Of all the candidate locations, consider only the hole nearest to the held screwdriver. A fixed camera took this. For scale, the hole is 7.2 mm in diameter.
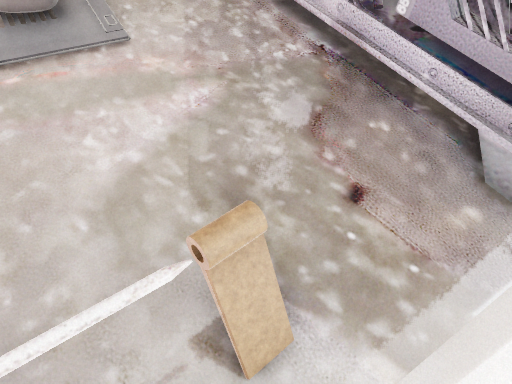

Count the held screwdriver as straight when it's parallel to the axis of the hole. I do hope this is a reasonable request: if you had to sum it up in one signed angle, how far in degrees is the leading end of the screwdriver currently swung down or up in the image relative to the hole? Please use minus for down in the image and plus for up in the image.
-4°
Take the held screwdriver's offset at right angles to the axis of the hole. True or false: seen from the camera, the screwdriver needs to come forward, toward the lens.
False
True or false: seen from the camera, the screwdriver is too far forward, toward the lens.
True
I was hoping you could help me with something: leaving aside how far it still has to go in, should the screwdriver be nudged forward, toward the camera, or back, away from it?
back
